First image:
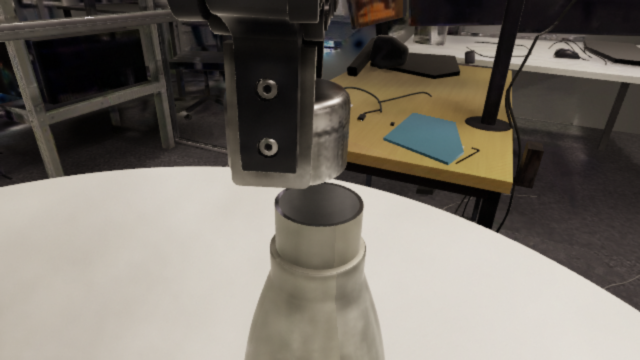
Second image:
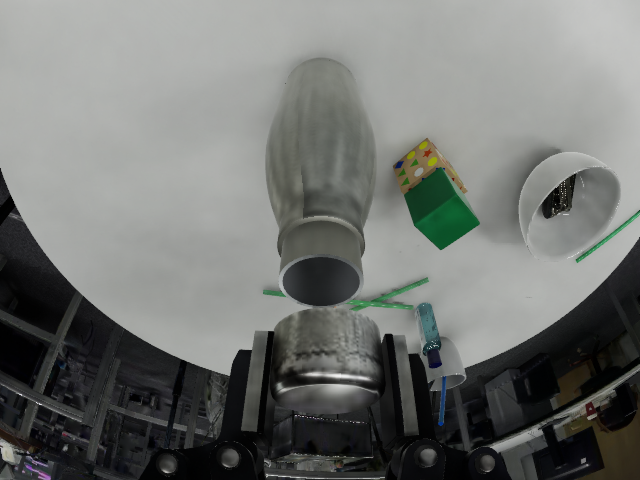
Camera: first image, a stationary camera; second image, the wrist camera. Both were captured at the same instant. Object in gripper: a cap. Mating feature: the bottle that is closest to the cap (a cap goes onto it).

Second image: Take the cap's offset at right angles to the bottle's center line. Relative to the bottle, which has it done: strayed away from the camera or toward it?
away

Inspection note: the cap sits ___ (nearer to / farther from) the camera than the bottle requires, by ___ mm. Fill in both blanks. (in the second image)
Farther from, 10.8 mm

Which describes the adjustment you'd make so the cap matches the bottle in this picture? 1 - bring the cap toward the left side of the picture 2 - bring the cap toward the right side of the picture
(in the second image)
1
